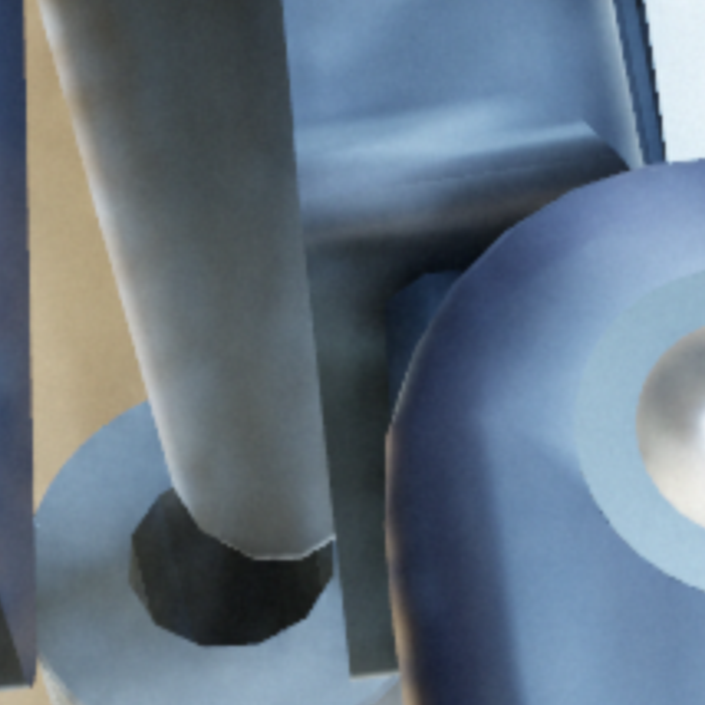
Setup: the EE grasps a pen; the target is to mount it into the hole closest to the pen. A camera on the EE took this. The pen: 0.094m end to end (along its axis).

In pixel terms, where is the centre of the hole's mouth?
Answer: [231, 555]
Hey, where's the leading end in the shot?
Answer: [277, 484]
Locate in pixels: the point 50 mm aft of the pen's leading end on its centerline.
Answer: [196, 41]
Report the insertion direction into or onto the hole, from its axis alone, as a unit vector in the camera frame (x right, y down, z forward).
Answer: [0.08, 0.65, 0.76]
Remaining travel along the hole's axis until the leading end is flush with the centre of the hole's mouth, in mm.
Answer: 8 mm
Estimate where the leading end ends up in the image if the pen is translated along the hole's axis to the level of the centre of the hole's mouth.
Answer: [290, 554]
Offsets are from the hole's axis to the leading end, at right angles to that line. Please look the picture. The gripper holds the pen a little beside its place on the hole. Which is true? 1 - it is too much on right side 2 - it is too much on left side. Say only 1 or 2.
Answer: 1
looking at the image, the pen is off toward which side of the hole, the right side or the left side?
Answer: the right side
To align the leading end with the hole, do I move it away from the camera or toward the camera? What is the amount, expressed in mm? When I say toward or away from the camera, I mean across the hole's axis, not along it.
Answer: away, 1 mm
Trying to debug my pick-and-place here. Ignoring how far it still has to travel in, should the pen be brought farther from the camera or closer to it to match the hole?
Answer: Farther
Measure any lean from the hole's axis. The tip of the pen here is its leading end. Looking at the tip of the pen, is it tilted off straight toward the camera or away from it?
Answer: Away
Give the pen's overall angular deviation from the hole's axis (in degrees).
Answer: 11 deg
